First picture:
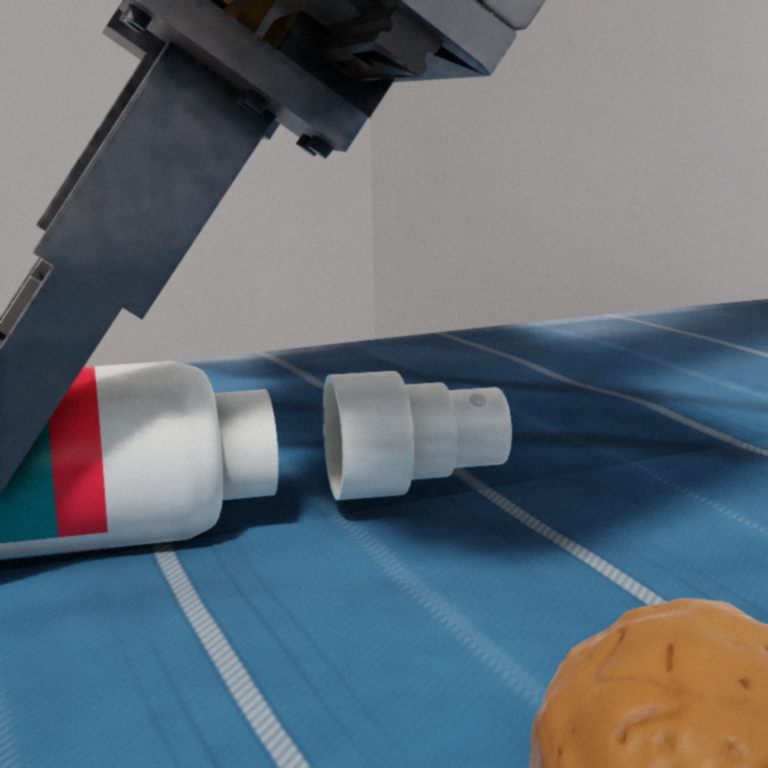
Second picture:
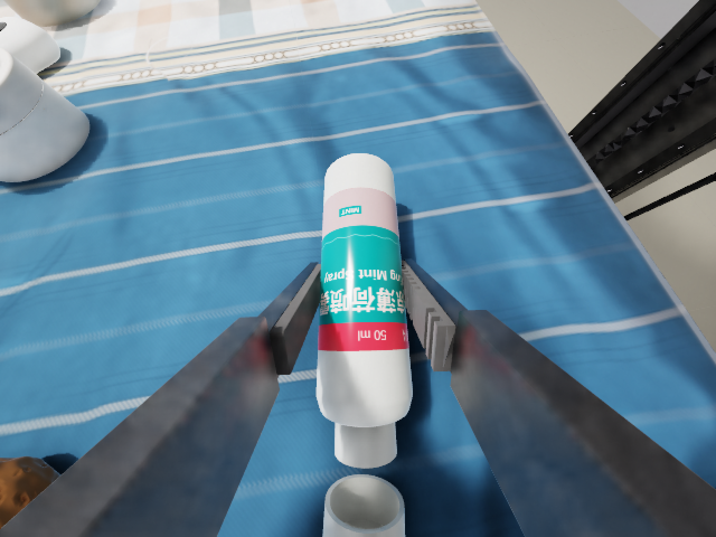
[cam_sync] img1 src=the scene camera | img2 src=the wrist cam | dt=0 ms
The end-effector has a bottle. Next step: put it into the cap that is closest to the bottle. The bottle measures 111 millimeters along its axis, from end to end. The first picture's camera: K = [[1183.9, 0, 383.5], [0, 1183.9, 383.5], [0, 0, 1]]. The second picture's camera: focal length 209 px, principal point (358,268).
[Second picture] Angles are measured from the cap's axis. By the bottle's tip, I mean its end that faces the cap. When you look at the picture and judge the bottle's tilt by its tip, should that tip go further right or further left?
The tip should go further left.
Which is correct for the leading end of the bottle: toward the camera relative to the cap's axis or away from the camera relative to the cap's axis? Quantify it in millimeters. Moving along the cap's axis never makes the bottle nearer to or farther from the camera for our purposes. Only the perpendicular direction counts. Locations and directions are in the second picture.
Away, 0.1 mm
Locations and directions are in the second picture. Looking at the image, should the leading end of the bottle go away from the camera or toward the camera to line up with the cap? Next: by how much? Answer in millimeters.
Toward, 0.1 mm
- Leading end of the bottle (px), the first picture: (269,442)
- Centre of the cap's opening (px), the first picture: (332,437)
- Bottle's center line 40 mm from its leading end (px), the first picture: (55,460)
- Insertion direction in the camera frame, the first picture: [0.98, -0.06, 0.19]
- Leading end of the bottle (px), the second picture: (365,450)
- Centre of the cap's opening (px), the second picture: (364,498)
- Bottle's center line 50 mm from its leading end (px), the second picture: (362,300)
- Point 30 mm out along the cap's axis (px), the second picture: (366,390)
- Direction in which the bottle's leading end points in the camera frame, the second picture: [0.02, 0.95, -0.32]
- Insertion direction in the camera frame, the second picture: [-0.04, 0.95, -0.31]
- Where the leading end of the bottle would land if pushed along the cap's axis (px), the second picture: (364,498)
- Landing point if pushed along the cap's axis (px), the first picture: (332,437)
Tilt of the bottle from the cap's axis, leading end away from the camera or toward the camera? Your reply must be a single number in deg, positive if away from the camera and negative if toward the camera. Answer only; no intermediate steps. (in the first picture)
2.9
